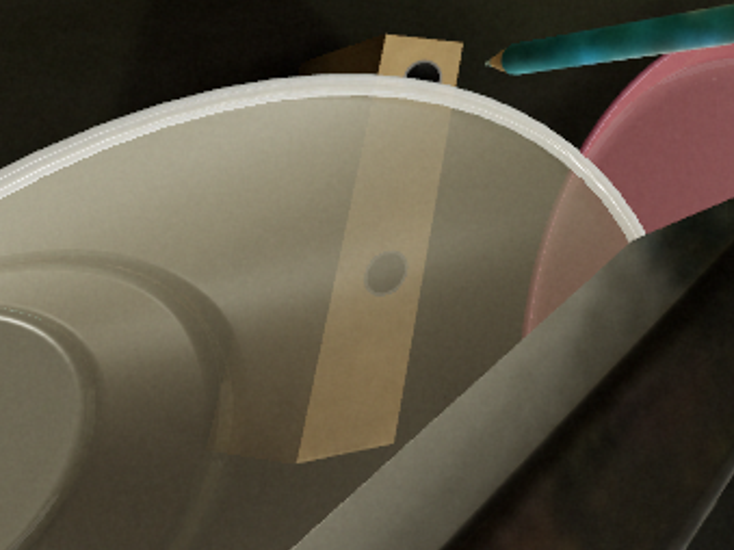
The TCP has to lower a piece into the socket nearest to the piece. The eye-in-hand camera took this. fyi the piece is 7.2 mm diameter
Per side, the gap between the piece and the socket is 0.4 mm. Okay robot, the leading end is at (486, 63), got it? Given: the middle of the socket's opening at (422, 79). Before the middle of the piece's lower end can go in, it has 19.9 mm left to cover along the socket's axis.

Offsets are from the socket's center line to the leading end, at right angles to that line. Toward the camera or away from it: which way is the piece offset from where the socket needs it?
Away
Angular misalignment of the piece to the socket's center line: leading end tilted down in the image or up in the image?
up
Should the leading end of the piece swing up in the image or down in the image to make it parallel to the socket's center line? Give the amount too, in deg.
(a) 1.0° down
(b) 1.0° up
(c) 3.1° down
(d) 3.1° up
c
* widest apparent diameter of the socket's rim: 35 px
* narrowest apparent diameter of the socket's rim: 31 px
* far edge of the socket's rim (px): (439, 74)
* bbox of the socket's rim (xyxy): [405, 62, 439, 95]
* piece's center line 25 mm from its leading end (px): (538, 55)
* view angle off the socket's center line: 26.1°
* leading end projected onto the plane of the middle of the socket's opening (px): (444, 75)
